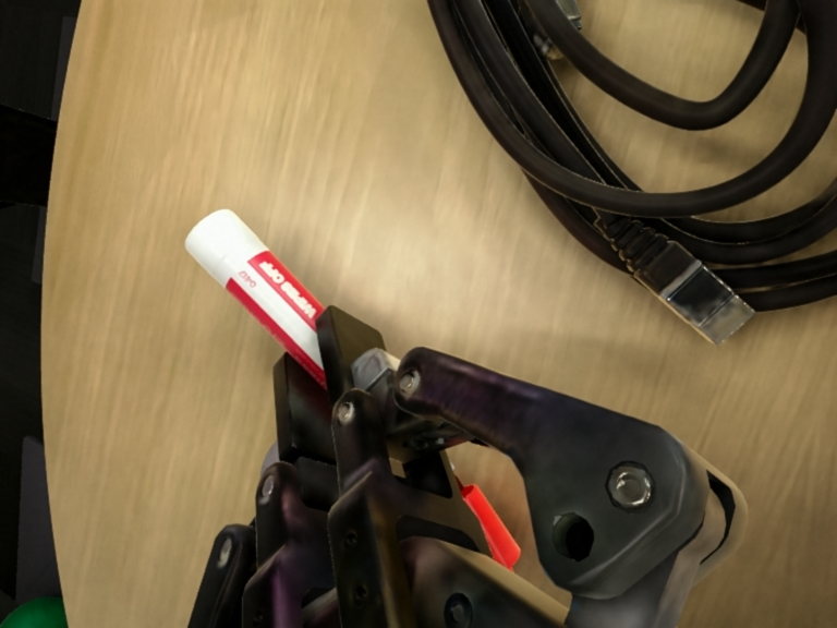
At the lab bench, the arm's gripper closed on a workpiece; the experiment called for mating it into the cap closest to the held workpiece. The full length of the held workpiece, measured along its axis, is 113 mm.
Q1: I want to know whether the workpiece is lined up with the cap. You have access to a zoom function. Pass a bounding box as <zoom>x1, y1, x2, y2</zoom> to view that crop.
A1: <zoom>410, 440, 520, 550</zoom>
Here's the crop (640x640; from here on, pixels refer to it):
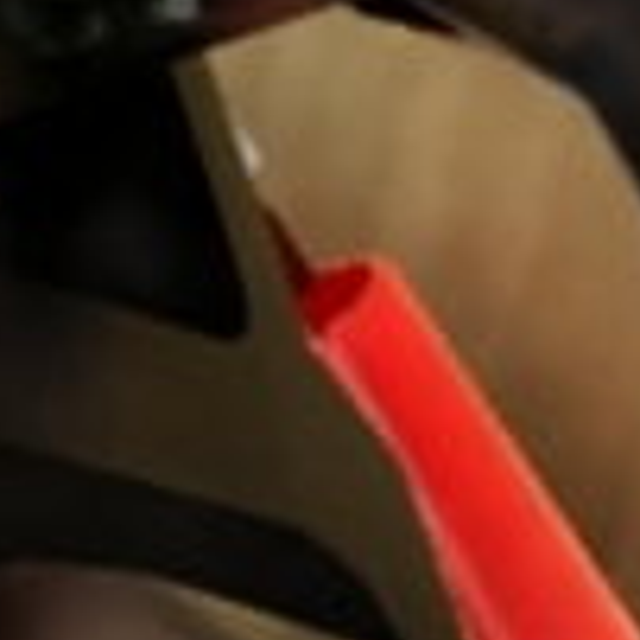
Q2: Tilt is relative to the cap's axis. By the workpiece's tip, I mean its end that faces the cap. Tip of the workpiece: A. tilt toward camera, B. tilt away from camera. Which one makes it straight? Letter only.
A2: A
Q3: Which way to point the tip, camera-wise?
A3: Toward the camera.
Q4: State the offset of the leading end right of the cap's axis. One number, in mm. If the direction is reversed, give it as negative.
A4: 2.9
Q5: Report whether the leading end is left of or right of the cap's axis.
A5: right
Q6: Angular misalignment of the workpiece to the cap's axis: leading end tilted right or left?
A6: right
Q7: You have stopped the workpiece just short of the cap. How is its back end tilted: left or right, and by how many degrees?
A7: Left, 13.8°
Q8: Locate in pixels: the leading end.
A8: (300, 289)
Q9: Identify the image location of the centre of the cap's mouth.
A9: (264, 338)
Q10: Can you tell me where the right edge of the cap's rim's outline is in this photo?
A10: (375, 267)
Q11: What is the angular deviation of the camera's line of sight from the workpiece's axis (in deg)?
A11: 71.1 deg
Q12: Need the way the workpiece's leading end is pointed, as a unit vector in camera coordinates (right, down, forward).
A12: [0.70, 0.72, 0.03]
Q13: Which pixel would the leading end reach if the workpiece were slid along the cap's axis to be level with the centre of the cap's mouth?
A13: (307, 302)
